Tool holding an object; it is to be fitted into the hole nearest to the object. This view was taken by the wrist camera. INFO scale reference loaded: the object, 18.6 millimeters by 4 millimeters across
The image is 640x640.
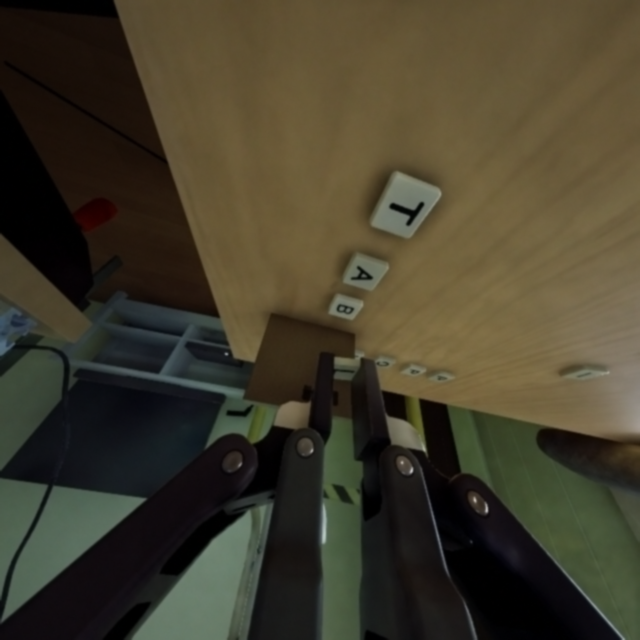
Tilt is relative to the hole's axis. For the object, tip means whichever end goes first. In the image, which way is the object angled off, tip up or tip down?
Tip down

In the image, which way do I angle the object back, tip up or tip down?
Tip up

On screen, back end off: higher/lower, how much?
Higher, 5.9°

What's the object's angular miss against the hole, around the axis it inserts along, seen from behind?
3.8 degrees counterclockwise

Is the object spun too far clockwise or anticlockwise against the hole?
anticlockwise

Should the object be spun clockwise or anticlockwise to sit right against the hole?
clockwise

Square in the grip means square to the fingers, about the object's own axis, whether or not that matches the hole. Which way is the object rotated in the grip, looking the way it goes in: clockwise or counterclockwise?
counterclockwise

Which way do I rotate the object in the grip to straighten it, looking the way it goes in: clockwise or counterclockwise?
clockwise

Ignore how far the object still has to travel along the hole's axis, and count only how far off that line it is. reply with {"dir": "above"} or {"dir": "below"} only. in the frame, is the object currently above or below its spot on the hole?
{"dir": "above"}

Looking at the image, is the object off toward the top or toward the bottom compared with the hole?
It's off toward the top of the image.

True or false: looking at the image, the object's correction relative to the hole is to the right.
False

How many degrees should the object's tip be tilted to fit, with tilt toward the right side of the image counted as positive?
-7.3°

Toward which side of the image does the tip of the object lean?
Right

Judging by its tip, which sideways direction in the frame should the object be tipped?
Left
